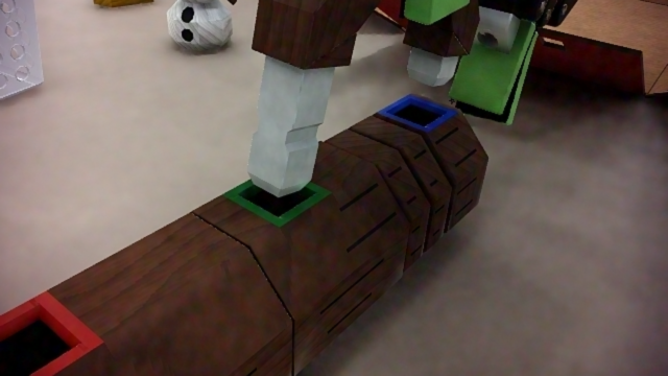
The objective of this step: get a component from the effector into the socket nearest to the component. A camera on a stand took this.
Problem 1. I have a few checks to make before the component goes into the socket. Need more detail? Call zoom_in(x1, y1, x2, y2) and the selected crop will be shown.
zoom_in(140, 30, 470, 360)
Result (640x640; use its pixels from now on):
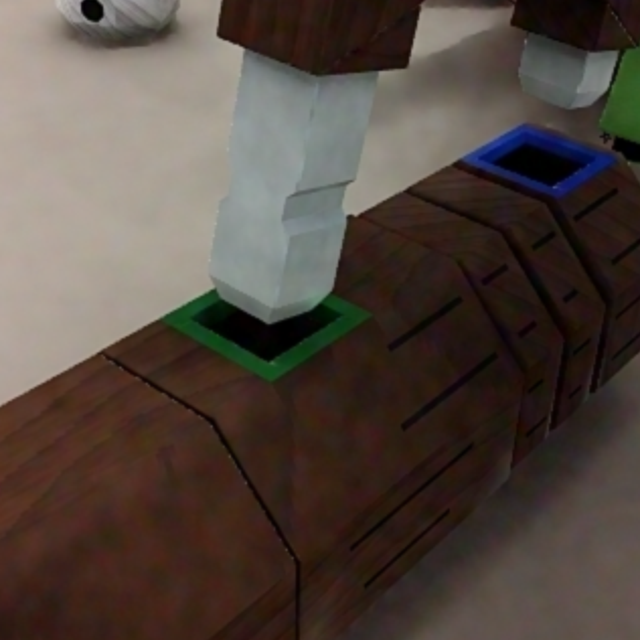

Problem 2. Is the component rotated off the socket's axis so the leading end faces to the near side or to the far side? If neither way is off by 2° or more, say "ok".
near side

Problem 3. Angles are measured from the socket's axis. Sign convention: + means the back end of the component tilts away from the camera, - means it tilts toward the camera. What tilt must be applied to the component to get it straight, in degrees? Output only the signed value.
-9

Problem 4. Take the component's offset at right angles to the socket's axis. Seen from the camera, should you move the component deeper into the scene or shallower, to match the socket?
Deeper

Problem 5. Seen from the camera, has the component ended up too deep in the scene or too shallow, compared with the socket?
Too shallow

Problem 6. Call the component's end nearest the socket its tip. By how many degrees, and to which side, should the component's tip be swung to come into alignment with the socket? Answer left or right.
10 degrees, right

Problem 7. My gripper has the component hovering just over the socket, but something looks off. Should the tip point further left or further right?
Further right.

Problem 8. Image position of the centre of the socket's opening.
(266, 316)

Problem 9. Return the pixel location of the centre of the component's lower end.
(266, 305)

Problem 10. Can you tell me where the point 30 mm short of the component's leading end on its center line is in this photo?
(307, 85)

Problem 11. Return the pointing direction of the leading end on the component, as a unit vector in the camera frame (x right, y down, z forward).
[-0.21, 0.89, 0.40]

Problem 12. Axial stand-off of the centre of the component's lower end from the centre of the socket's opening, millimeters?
5 mm

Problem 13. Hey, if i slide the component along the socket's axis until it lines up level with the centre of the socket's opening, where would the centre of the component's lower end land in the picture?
(266, 336)

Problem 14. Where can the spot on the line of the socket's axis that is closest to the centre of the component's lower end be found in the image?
(266, 285)

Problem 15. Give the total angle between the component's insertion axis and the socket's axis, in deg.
13°
